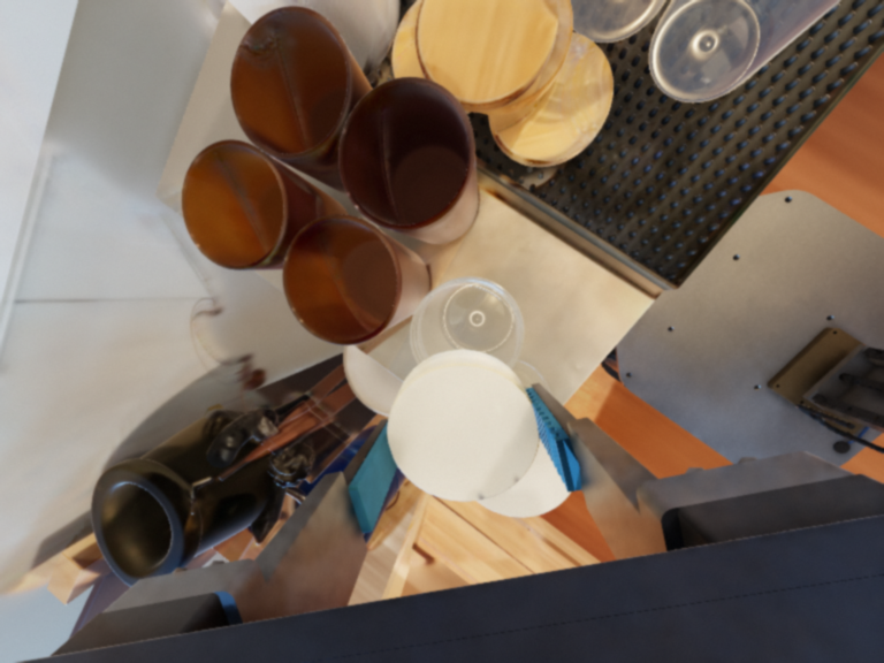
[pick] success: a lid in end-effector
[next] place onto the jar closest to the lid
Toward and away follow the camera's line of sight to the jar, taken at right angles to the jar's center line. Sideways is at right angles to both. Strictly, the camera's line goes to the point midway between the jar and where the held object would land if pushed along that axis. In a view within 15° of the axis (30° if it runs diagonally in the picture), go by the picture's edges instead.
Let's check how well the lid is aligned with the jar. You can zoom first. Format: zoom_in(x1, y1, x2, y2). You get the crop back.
zoom_in(310, 270, 640, 600)
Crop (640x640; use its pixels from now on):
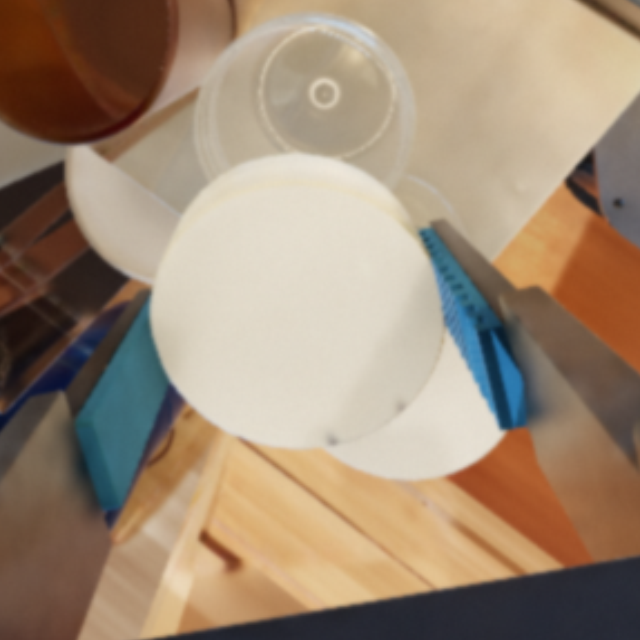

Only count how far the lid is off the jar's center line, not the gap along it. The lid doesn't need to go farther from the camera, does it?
No, it doesn't.

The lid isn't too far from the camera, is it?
Yes, it is.

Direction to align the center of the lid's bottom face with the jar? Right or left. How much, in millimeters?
Left, 13.4 mm

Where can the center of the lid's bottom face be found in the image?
[294, 275]

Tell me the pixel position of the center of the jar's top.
[297, 132]

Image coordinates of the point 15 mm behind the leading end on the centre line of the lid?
[295, 309]

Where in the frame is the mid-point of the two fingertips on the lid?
[296, 290]

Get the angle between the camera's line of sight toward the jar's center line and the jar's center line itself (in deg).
12°

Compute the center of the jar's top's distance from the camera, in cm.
14.8 cm

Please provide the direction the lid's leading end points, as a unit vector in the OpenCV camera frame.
[0.05, -0.21, 0.98]

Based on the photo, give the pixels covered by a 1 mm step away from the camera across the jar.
3.9

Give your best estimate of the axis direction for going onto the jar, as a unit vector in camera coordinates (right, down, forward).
[0.19, -0.15, 0.97]

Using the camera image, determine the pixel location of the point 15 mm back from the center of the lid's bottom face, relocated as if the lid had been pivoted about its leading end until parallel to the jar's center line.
[286, 304]

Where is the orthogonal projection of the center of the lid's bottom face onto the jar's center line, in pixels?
[290, 141]

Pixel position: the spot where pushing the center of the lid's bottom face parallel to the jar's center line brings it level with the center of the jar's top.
[301, 255]

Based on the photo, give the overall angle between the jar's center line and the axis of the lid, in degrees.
9°
